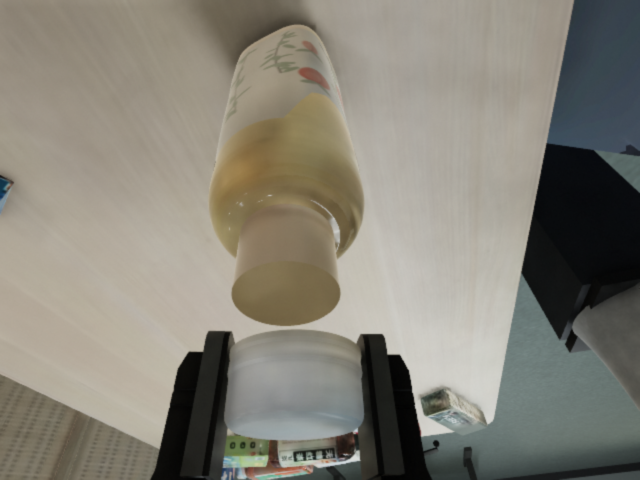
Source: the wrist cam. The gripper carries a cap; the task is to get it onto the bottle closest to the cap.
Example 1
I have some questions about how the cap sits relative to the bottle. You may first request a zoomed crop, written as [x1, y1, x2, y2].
[150, 170, 460, 480]
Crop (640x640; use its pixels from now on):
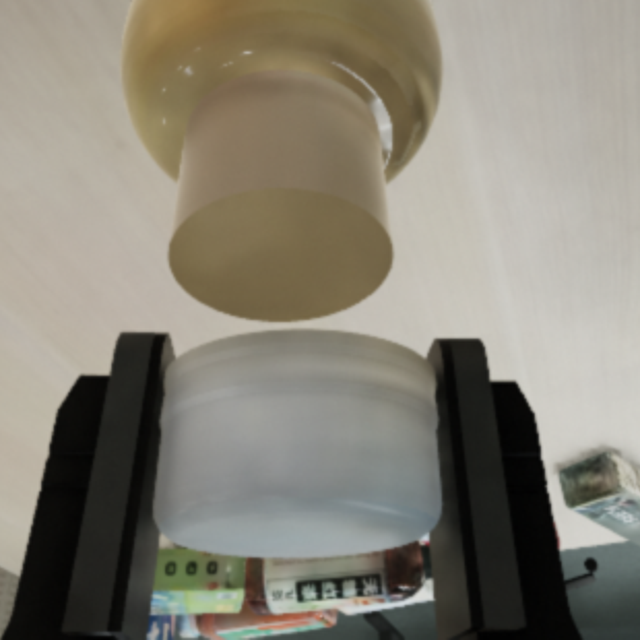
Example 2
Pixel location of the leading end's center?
(300, 382)
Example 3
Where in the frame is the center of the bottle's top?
(281, 262)
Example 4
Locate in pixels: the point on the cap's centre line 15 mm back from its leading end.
(299, 488)
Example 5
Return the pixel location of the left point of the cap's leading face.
(164, 383)
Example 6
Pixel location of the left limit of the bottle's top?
(167, 263)
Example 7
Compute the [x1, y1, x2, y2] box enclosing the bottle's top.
[167, 187, 394, 322]
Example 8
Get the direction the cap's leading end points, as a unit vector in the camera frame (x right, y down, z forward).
[-0.03, -0.80, 0.60]
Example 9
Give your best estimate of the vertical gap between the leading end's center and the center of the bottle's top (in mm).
15.3
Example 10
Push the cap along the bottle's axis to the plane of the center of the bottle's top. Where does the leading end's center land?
(300, 297)
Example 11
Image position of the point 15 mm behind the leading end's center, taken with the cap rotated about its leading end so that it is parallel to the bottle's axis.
(301, 483)
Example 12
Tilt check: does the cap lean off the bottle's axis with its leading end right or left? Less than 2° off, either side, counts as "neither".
neither
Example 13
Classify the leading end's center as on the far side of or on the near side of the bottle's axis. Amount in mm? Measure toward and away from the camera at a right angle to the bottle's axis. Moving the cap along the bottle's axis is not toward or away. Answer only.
10.0 mm to the far side
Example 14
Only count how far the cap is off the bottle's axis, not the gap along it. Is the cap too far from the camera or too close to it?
Too far from the camera, by 10.0 mm.
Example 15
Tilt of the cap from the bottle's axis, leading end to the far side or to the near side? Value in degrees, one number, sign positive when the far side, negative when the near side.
-8
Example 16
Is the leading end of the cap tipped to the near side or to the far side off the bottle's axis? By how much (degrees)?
8° to the near side
